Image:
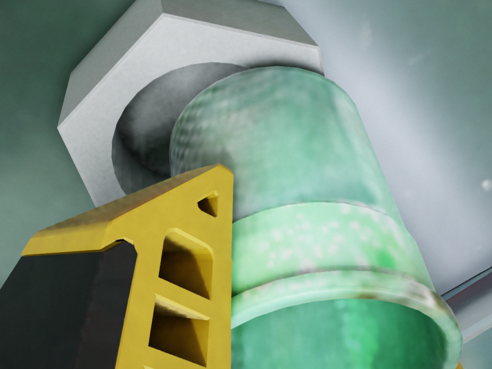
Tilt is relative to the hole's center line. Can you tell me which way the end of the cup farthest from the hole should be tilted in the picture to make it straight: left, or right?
Right

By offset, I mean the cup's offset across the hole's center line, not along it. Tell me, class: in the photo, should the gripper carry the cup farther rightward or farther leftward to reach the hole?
It should carry it farther leftward.

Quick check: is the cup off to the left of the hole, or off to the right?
It's off to the right.

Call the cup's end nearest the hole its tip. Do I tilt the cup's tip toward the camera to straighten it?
No.

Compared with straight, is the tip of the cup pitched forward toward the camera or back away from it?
The tip is pitched forward toward the camera.

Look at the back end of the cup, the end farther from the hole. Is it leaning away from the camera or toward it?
Away
